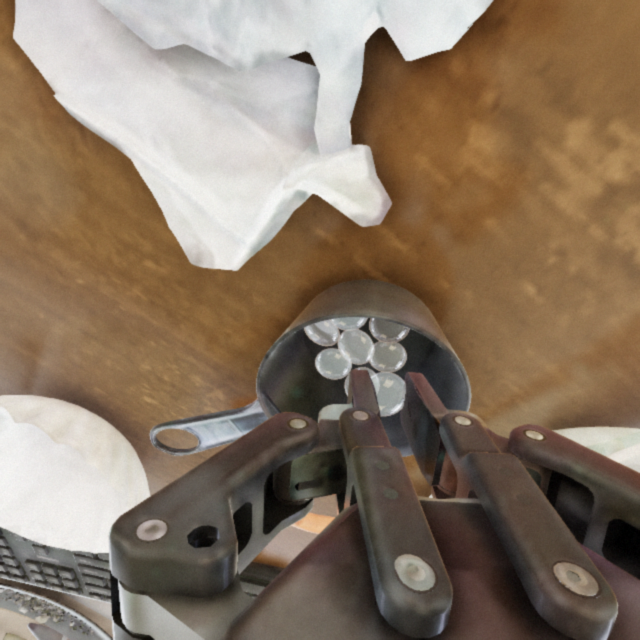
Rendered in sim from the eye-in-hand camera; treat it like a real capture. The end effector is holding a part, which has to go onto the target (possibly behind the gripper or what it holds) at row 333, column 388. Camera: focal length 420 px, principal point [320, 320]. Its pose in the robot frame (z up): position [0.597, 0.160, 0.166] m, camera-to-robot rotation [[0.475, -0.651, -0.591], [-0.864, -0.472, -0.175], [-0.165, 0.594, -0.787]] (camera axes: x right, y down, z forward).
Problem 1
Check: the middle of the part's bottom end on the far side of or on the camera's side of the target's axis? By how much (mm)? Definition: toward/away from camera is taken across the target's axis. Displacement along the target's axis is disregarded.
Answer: 3.6 mm to the far side

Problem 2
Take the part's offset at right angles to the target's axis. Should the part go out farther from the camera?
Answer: No

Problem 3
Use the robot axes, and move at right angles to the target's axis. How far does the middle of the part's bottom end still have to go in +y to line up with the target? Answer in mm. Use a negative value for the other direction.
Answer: 0.9

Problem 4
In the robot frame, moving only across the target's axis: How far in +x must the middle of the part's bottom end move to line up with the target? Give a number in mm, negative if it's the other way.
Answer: 3.7

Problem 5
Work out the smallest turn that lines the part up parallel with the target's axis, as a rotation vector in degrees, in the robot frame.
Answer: [-1, -18, 0]

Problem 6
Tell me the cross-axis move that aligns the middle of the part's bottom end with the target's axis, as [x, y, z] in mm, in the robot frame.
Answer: [3.7, 0.9, 0.0]

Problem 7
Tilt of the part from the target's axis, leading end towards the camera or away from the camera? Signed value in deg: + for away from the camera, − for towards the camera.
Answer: 15

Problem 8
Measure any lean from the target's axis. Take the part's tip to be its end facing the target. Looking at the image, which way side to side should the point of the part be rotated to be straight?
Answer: Right

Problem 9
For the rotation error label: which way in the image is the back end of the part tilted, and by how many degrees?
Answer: Right, 10°
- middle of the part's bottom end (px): [382, 389]
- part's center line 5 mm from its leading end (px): [384, 396]
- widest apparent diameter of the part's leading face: 45 px
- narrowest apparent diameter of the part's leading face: 38 px
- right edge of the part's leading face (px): [404, 389]
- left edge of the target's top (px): [376, 332]
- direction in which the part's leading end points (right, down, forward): [0.00, -0.37, 0.93]
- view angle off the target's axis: 38 degrees
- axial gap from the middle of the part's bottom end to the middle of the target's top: 32.6 mm
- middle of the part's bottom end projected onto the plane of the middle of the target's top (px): [386, 339]
